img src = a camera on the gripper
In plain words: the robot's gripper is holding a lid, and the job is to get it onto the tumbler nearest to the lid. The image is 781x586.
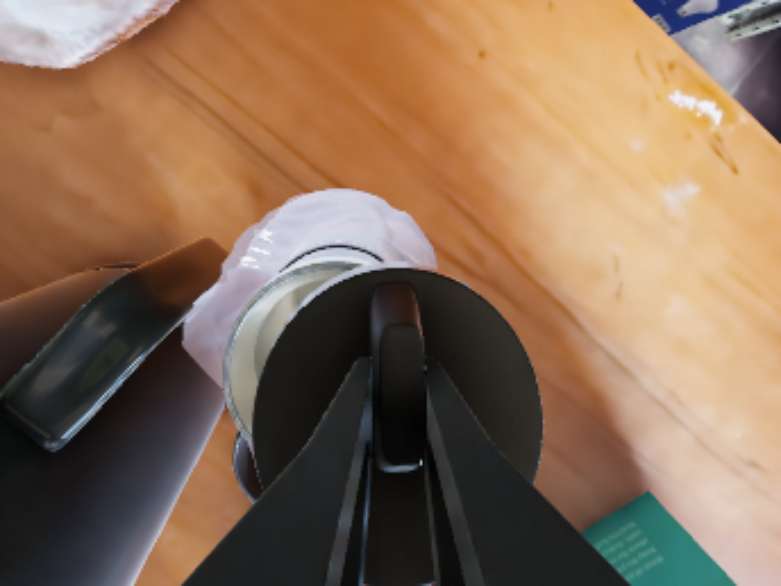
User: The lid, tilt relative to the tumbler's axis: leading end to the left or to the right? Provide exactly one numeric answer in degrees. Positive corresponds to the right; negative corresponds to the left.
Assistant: 1

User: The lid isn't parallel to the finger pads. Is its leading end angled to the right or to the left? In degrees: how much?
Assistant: left, 3°

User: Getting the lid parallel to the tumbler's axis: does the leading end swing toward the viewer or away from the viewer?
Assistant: toward

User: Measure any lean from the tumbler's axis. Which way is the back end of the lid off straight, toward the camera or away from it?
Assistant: Toward the camera, by 14°.

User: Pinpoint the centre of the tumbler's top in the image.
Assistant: [334, 370]

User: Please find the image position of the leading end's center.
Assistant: [395, 397]

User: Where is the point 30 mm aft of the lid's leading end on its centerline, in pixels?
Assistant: [405, 435]

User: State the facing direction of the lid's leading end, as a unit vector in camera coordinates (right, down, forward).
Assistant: [-0.06, 0.23, 0.97]

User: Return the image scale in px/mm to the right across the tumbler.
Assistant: 3.2

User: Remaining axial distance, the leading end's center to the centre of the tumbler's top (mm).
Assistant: 19.7 mm

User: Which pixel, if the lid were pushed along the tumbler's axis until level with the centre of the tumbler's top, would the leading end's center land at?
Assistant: [388, 366]

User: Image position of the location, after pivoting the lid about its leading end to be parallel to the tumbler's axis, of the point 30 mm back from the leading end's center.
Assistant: [411, 472]
